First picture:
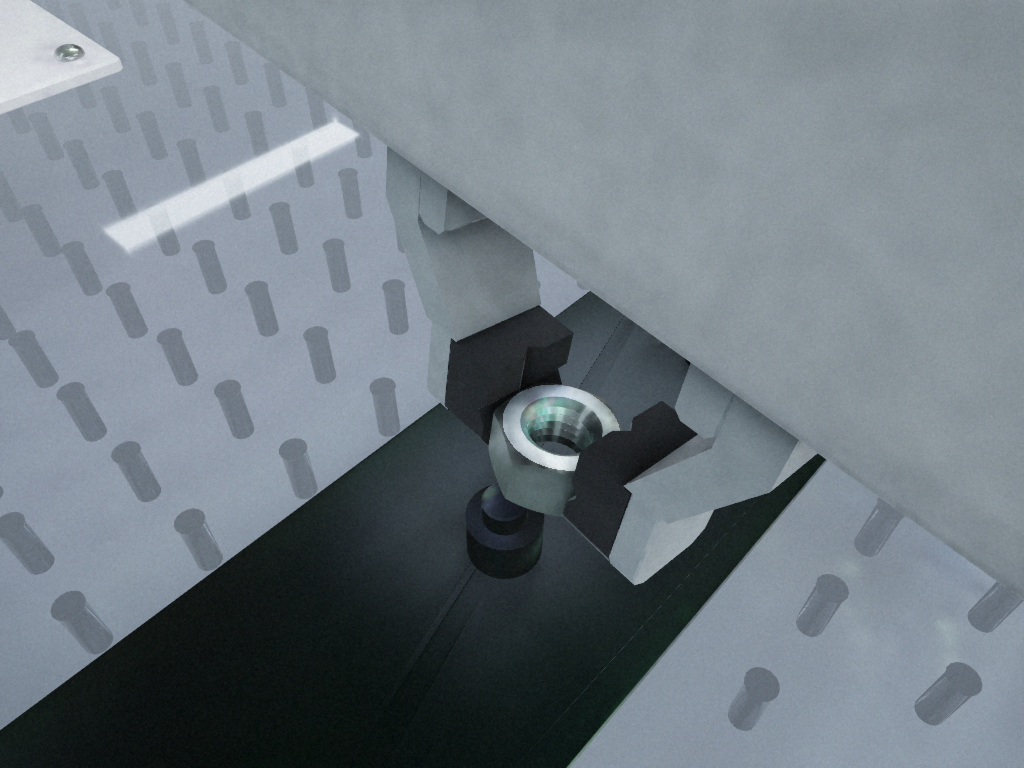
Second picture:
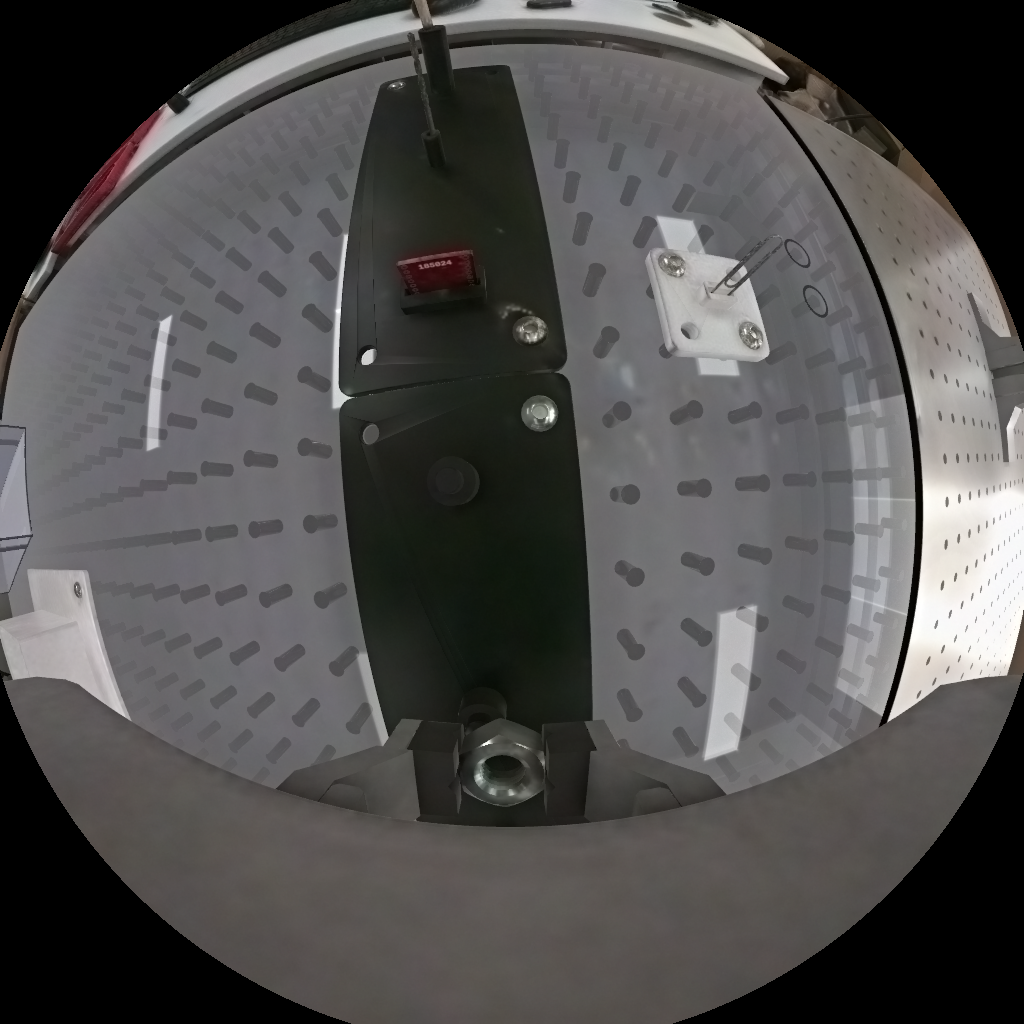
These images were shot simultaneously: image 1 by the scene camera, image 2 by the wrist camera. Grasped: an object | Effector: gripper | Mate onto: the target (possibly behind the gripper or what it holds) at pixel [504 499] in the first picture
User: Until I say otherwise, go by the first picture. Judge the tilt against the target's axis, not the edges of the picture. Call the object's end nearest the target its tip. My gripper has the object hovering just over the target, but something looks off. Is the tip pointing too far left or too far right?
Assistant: Too far left.
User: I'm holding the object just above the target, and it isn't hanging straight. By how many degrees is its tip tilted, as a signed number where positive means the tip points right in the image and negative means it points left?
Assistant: -6°
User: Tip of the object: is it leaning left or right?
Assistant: Left.
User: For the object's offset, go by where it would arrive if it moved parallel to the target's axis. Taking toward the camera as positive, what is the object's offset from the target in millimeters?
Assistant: 2.5 mm
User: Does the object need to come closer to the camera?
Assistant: No.
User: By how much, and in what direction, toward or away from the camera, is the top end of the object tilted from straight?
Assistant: 5° away from the camera
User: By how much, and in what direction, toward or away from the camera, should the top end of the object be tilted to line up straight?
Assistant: 5° toward the camera
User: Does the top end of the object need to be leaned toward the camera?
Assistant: Yes
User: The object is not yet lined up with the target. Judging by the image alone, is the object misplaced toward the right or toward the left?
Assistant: Toward the right
